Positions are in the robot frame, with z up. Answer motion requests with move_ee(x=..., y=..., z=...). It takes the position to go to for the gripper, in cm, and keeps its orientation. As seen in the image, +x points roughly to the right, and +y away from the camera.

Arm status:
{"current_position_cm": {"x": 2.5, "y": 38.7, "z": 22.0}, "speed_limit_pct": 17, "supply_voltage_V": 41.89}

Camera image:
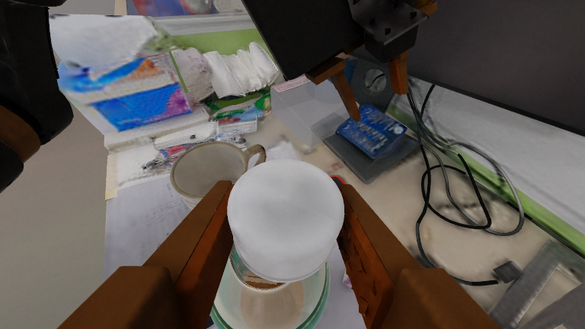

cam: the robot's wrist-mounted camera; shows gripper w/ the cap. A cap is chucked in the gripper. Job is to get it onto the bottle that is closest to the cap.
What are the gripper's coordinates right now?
{"x": 2.5, "y": 38.7, "z": 22.0}
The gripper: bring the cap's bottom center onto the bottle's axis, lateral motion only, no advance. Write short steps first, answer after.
Now at {"x": 2.5, "y": 38.7, "z": 22.0}
Move by {"x": -0.5, "y": -0.2, "z": 0.0}
x: 2.5 - 0.5 = 2.0
y: 38.7 - 0.2 = 38.5
z: 22.0 + 0.0 = 22.0
Answer: move_ee(x=2.0, y=38.5, z=22.0)
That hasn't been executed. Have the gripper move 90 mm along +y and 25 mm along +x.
move_ee(x=5.0, y=47.7, z=22.0)
